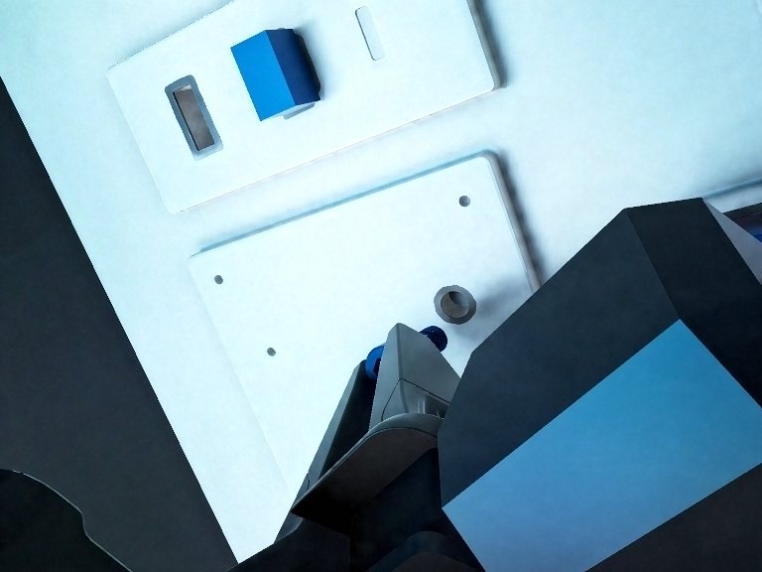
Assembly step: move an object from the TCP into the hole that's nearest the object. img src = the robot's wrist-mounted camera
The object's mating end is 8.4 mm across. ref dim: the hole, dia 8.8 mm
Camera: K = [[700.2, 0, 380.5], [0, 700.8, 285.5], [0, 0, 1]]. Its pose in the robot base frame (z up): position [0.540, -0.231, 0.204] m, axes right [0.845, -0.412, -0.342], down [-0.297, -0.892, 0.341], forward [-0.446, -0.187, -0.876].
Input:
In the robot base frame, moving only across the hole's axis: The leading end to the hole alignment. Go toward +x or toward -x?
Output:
+x
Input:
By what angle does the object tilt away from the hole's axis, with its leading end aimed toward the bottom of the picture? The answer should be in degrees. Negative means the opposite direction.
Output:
6.2
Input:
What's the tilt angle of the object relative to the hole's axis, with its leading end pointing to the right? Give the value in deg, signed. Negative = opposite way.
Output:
11.7
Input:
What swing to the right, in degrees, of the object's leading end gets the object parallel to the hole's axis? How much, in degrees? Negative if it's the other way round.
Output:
-11.7
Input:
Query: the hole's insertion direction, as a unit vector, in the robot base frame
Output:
[0.00, 0.00, -1.00]
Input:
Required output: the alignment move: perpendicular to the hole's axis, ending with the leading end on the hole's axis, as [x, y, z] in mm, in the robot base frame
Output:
[5.6, 4.9, 0.0]
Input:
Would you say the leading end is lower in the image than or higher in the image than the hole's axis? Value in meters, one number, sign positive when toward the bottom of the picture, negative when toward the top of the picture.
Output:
0.0069
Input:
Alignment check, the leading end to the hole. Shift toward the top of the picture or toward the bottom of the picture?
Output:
Up
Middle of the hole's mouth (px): (454, 305)
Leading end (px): (435, 338)
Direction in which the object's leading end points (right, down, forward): [0.52, -0.21, 0.83]
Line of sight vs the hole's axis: 26.2°
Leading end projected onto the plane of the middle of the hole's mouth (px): (444, 324)
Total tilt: 13.3°
